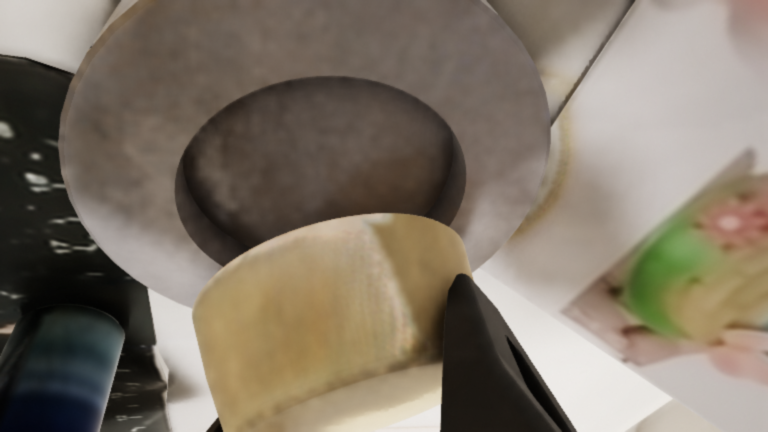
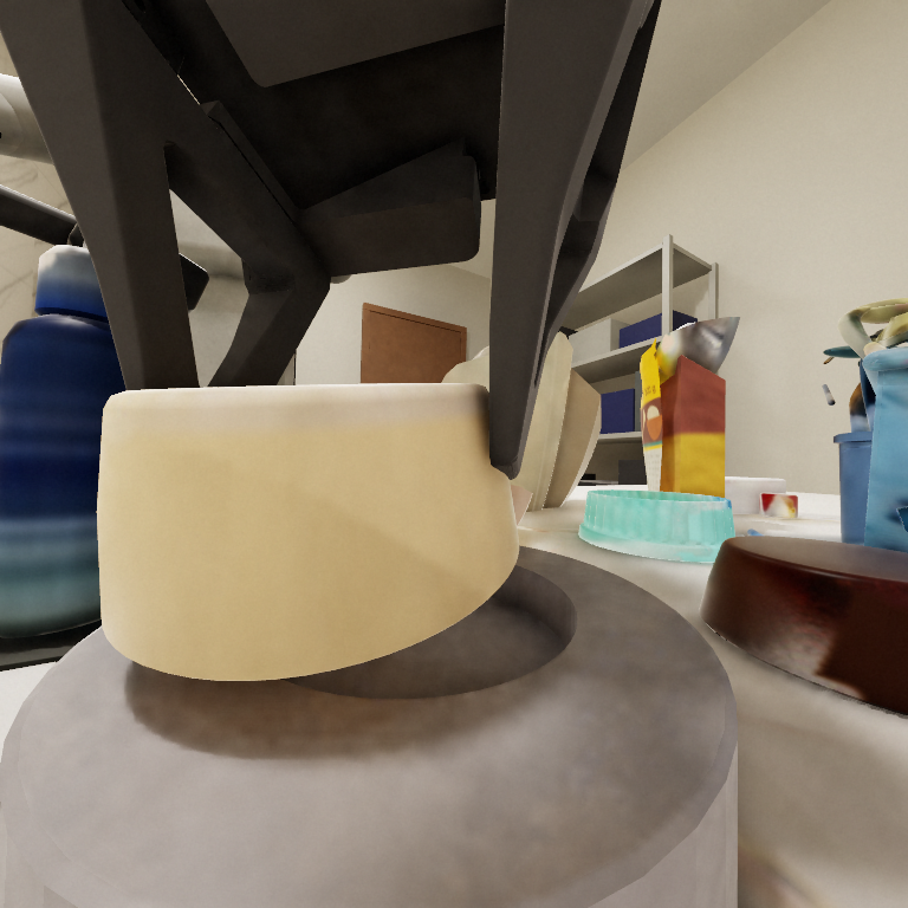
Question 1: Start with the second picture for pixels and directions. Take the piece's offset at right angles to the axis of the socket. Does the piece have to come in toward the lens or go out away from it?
out
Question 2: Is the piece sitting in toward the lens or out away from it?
in
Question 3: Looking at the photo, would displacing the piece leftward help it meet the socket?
No
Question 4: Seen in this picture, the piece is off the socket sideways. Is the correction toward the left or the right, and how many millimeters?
Toward the right, 14.4 mm
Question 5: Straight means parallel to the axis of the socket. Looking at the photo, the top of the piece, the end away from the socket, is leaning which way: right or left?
left
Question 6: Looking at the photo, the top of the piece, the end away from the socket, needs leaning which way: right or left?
right
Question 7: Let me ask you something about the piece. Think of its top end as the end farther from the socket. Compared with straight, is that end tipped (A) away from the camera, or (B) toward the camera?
B
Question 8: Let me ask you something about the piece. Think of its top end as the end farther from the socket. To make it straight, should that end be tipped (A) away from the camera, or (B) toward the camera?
A
